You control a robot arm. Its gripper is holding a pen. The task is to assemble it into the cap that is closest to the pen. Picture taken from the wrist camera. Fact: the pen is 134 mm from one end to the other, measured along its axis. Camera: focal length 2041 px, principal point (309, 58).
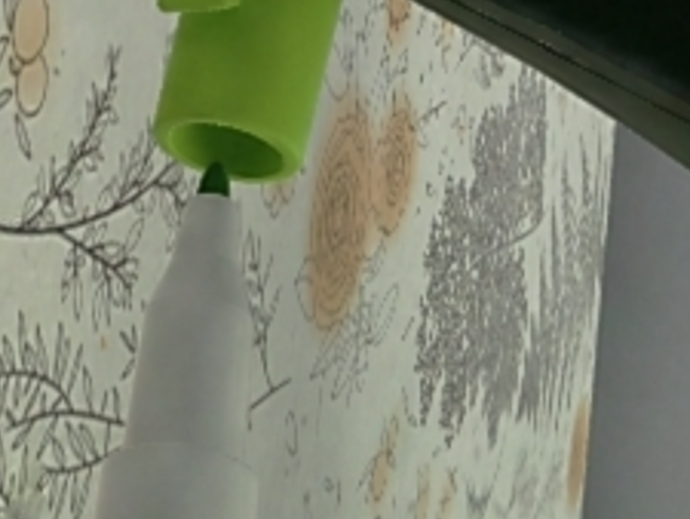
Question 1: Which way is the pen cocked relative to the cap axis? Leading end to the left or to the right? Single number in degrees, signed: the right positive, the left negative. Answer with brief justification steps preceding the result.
Leading end at (217, 161)
20 mm back along its center line: (186, 424)
If it were straight, that would be at (149, 435)
The difference has a component of 32.9 px to the right
At about 15.3 px/mm, that's 32.9 / 15.3 = 2.2 mm
Its tail end leans asin(2.2 / 20) = 6° that way, so its leading end points to the left
=> -6
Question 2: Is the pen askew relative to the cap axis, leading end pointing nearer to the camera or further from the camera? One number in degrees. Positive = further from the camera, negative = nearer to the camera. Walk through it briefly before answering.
If it were straight, the pen would be seen about 68° from end-on
It's seen about 58° from end-on
Its tail end leans 68 - 58 = 10° nearer to the camera, so its leading end points further from the camera
=> +10
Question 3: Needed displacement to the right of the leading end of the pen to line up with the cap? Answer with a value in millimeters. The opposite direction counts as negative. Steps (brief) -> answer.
Leading end at (217, 161), cap at (226, 149)
Gap along the axis ≈ 1.6 mm
Pushed straight in, it lands at (222, 140)
Its miss has a component of 6.0 px to the left
Scale that way ≈ 14.11 px/mm
Offset = 6.0 / 14.11 = 0.4 mm
=> +0.4
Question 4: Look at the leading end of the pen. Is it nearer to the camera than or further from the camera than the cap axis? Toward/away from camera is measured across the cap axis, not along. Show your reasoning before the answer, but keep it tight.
Leading end at (217, 161), cap at (226, 149)
Gap along the axis ≈ 1.6 mm
Pushed straight in, it lands at (222, 140)
Its miss has a component of 7.9 px nearer to the camera
Scale that way ≈ 5.31 px/mm
Offset = 7.9 / 5.31 = 1.5 mm
=> Nearer
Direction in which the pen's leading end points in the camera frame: [0.08, -0.82, 0.57]
